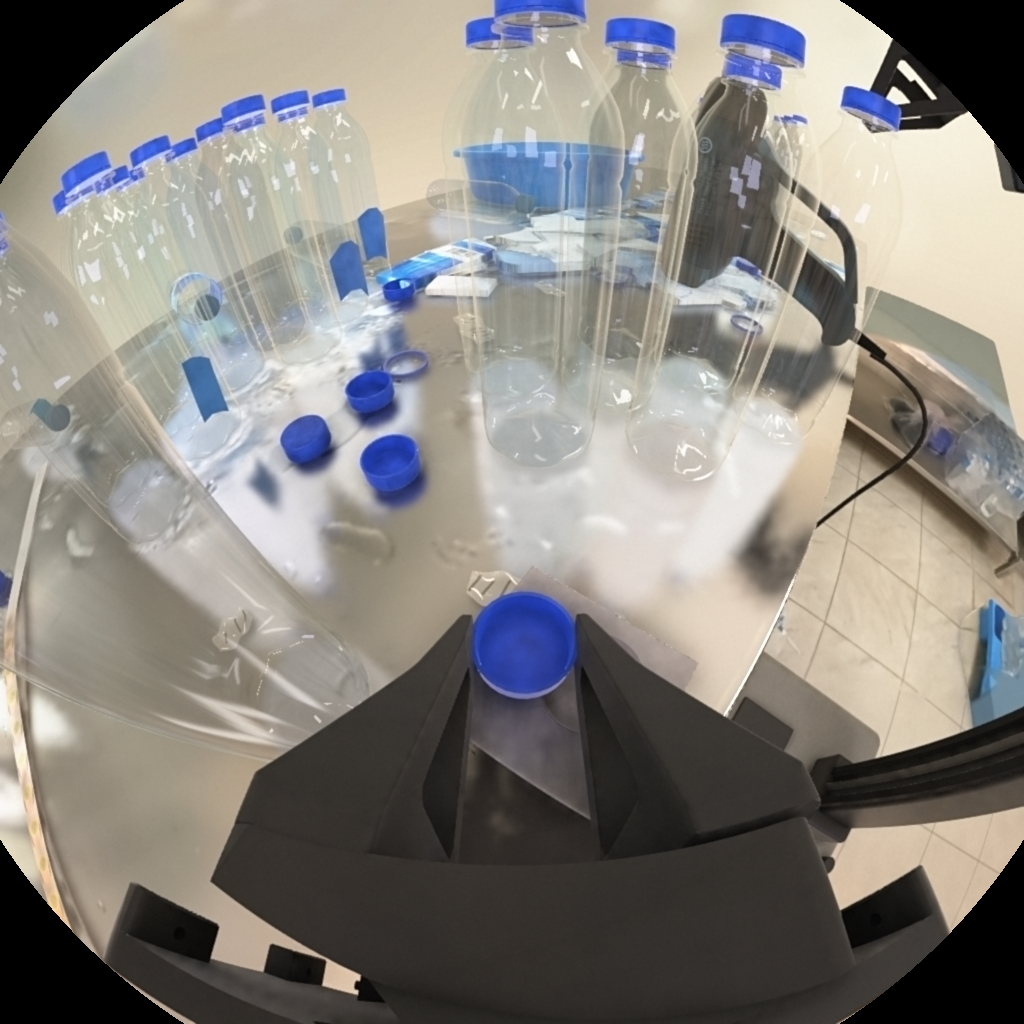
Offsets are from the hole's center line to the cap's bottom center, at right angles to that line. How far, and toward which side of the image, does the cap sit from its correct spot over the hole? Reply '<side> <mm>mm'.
left 22.4mm
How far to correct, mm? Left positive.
-22.4 mm
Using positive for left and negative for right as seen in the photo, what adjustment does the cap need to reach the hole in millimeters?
-22.4 mm
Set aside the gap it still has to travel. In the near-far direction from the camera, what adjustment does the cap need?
Move it nearer the camera.
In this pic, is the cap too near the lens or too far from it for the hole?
Too far
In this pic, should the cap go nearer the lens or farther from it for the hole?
Nearer
